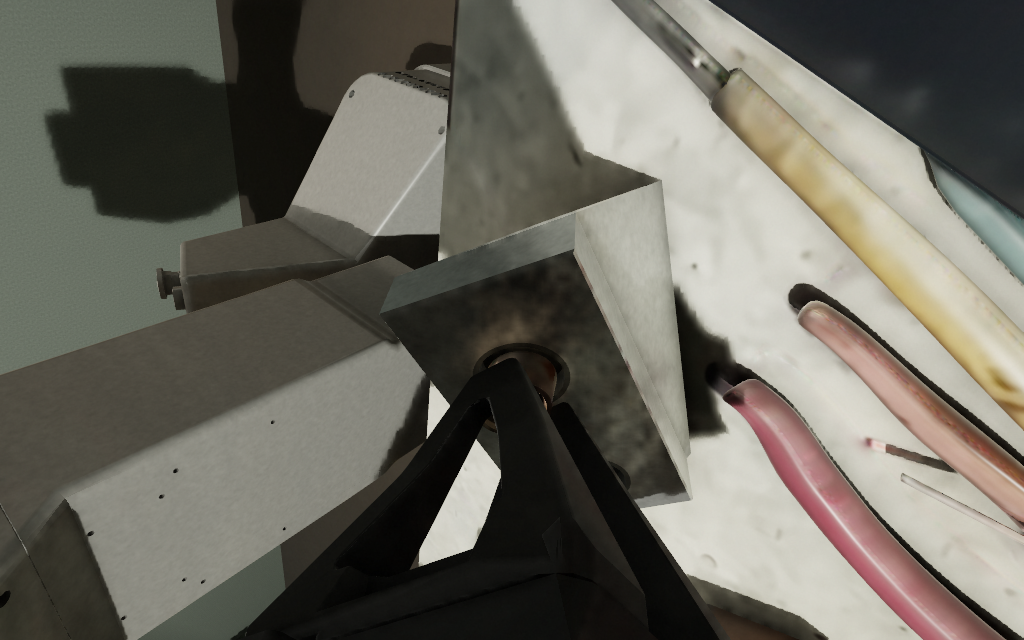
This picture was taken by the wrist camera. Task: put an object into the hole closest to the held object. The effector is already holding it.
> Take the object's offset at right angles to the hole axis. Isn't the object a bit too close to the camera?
Yes

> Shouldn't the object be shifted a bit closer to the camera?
No

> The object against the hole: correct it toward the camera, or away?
away
